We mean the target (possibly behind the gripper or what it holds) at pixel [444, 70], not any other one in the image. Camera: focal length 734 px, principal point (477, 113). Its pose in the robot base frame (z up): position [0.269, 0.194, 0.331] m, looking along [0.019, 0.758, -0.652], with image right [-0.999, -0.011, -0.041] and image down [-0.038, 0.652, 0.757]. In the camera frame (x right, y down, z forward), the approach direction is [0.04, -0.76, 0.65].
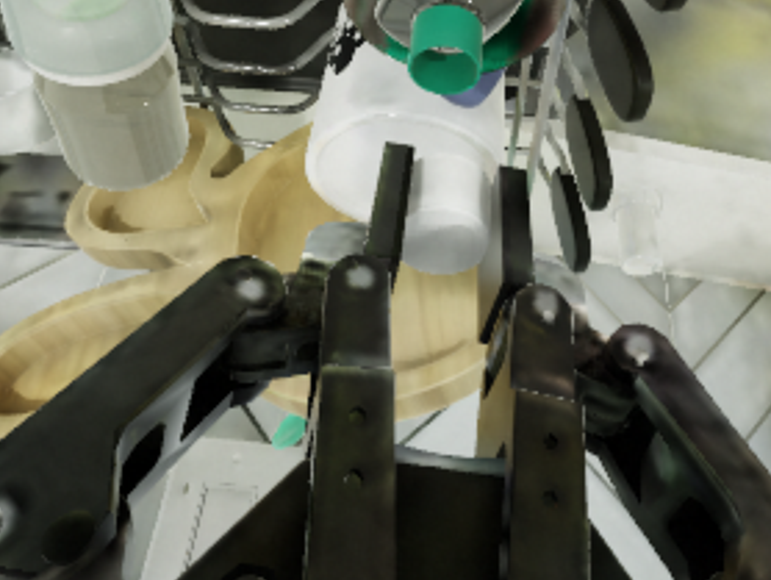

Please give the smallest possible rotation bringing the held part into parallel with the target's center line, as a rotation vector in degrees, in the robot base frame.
[-10, 3, 0]

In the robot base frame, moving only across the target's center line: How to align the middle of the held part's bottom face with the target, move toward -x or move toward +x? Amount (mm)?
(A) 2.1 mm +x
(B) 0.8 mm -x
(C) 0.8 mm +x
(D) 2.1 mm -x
A
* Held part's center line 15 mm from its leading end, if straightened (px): (439, 240)
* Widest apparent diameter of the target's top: 74 px
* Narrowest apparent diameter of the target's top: 51 px
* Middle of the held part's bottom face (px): (443, 188)

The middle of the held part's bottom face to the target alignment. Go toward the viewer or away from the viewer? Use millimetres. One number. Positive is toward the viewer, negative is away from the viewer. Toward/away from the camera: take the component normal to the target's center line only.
5.8
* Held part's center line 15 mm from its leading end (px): (441, 233)

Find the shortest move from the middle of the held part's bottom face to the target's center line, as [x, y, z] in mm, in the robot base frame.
[2.1, -6.0, 0.0]
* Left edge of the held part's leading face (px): (396, 185)
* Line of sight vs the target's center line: 46°
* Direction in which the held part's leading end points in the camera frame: [-0.01, -0.63, 0.78]
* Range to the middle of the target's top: 20.1 cm
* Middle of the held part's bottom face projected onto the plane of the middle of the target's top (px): (452, 85)

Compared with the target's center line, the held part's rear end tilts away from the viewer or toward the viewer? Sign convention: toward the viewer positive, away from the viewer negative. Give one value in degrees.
11

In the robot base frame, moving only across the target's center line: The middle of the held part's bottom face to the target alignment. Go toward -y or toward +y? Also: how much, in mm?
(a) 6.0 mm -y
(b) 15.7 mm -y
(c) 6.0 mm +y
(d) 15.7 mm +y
a
